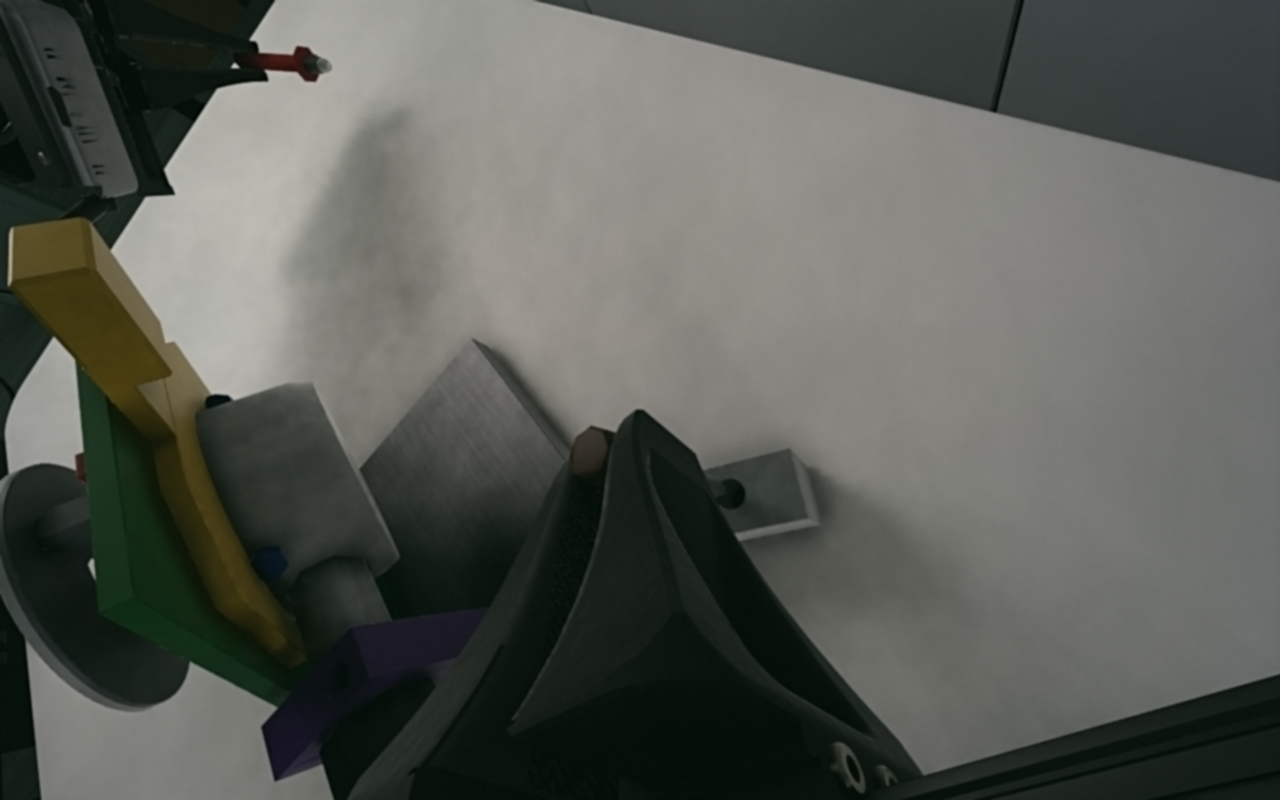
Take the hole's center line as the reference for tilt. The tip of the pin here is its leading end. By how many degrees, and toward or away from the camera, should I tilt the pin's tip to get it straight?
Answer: 12 degrees, away from the camera.
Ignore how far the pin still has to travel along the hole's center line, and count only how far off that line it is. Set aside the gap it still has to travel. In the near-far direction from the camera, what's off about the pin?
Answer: It's too far from the camera.
